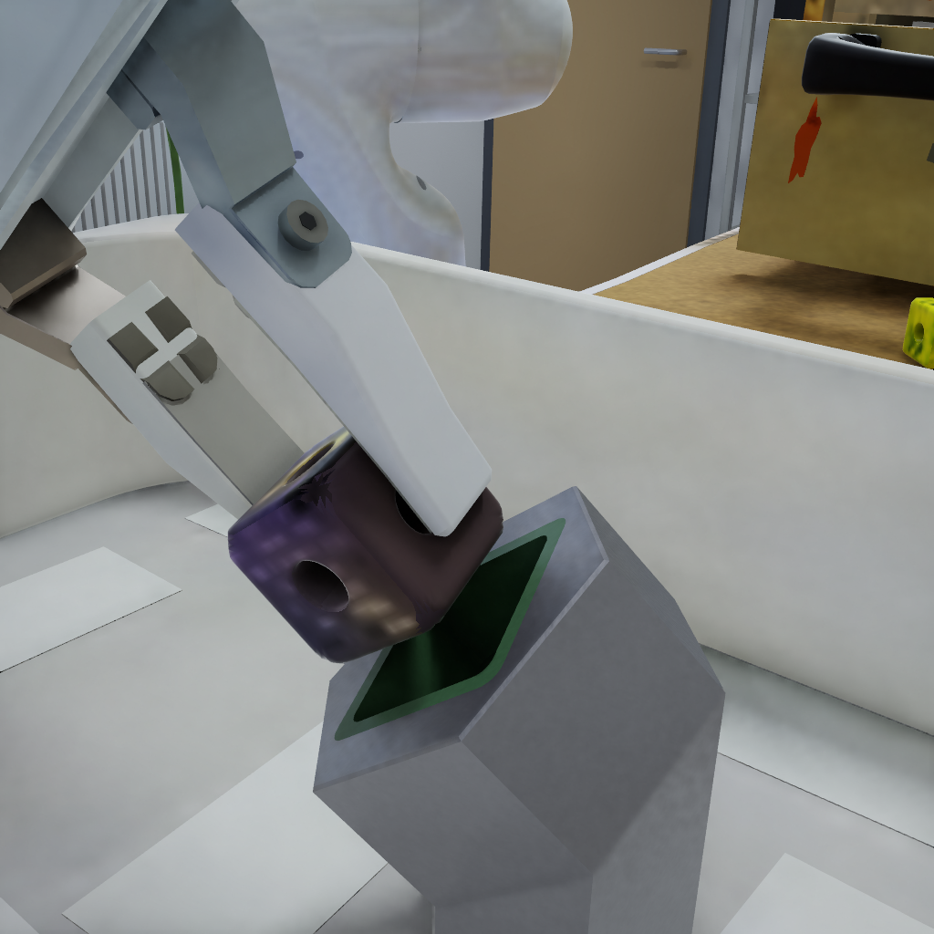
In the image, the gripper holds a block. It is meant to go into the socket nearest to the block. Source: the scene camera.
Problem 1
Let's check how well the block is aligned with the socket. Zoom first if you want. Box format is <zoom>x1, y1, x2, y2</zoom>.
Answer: <zoom>260, 350, 690, 780</zoom>
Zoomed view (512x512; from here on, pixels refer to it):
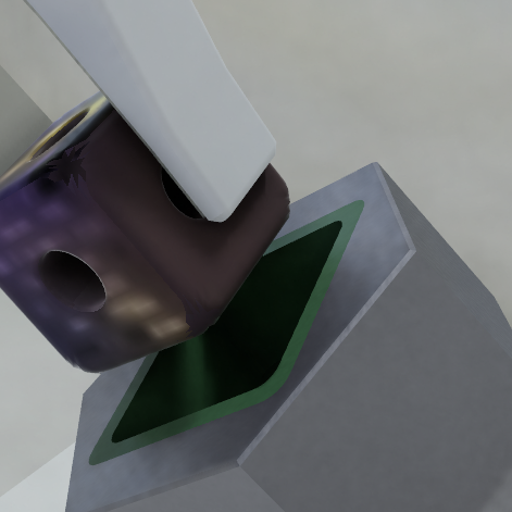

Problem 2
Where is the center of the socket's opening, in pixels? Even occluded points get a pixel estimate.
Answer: (227, 330)

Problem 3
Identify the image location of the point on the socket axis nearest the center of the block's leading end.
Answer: (201, 302)

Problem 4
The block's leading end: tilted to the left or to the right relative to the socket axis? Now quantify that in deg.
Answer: left, 3°

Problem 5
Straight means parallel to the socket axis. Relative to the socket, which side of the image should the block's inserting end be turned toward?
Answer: Right

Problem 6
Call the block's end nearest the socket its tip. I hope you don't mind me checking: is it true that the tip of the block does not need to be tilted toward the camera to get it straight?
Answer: Yes

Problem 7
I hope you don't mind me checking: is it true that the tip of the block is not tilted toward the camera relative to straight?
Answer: No

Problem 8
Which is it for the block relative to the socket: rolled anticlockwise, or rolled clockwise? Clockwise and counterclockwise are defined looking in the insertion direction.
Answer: clockwise

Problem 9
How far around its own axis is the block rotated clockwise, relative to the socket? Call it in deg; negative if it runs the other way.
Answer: 5

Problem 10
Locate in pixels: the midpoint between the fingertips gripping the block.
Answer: (174, 222)

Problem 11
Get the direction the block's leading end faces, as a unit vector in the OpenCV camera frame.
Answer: [0.62, 0.76, 0.21]

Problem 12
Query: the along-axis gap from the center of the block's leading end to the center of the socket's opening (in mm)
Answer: 6.5 mm

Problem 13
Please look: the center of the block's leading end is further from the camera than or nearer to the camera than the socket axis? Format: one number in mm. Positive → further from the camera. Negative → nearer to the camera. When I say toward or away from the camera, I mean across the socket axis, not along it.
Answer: 5.3

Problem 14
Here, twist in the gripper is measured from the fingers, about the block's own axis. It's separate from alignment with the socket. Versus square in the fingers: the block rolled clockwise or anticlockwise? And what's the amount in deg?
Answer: anticlockwise, 1°

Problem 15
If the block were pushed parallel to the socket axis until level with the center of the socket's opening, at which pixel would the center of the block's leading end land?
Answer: (221, 320)

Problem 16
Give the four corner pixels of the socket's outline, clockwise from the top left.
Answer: (194, 289), (347, 215), (270, 382), (105, 447)

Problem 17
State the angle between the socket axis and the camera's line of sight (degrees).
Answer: 69°

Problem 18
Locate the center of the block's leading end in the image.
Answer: (195, 293)

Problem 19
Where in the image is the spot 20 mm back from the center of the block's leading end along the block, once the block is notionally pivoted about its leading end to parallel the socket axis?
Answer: (113, 207)

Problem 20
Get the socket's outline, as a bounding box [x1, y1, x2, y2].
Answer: [105, 215, 347, 447]
